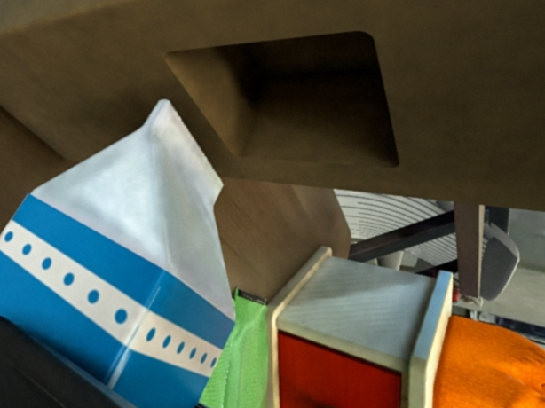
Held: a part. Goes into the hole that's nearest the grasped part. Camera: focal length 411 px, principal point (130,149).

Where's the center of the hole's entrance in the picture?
(280,110)

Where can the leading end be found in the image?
(197,145)

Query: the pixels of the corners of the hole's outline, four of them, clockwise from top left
(159,53), (370,25), (402,168), (233,156)

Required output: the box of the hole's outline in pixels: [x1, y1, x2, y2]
[159, 25, 402, 168]

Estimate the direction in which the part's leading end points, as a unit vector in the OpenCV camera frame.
[0.50, -0.83, 0.25]

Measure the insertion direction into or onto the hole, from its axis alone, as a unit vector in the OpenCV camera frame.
[0.40, -0.84, 0.38]

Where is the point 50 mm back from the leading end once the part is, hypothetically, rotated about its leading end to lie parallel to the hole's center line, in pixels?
(109,361)

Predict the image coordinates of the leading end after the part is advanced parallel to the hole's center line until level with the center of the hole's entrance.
(206,121)

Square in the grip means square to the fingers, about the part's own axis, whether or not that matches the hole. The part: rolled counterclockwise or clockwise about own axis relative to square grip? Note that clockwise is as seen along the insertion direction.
clockwise

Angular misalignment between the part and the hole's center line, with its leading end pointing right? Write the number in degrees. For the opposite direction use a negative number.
7

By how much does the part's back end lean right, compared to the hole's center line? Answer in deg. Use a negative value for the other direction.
-7

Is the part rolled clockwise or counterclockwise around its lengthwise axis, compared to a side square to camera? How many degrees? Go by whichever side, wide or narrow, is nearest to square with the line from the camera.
counterclockwise, 33°

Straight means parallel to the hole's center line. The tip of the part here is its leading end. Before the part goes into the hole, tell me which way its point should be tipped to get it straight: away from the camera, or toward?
Away

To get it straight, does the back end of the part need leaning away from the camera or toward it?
Toward the camera

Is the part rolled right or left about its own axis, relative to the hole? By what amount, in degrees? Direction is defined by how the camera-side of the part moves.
right, 7°

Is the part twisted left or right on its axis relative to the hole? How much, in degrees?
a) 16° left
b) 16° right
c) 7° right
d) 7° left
c

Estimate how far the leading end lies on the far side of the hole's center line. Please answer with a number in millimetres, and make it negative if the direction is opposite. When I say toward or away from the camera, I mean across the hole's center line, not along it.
13.6

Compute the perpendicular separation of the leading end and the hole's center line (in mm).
19.8 mm
